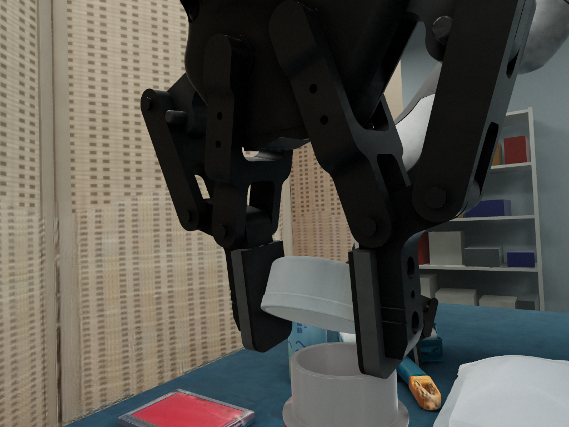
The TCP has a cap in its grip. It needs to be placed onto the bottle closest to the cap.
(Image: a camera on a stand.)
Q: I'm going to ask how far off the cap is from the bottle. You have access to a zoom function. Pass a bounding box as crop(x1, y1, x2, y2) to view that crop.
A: crop(210, 167, 470, 427)
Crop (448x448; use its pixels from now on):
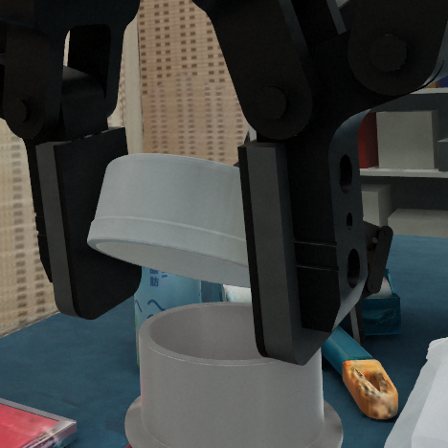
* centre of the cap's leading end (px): (185, 266)
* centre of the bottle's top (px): (227, 328)
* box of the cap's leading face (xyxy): [86, 239, 289, 290]
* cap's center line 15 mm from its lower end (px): (199, 192)
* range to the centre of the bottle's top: 13.7 cm
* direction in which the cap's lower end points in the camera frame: [-0.21, 0.91, -0.36]
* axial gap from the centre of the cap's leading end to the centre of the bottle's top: 11 mm
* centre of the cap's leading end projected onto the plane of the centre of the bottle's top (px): (188, 321)

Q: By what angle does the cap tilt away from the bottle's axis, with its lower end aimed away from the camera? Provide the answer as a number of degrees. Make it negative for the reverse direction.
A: -21

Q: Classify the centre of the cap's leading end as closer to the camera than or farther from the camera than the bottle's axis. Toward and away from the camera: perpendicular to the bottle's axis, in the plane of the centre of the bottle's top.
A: farther

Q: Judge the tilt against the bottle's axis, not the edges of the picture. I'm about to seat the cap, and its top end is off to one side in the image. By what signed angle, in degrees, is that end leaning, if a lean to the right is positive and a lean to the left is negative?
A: 13°
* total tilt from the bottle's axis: 25°
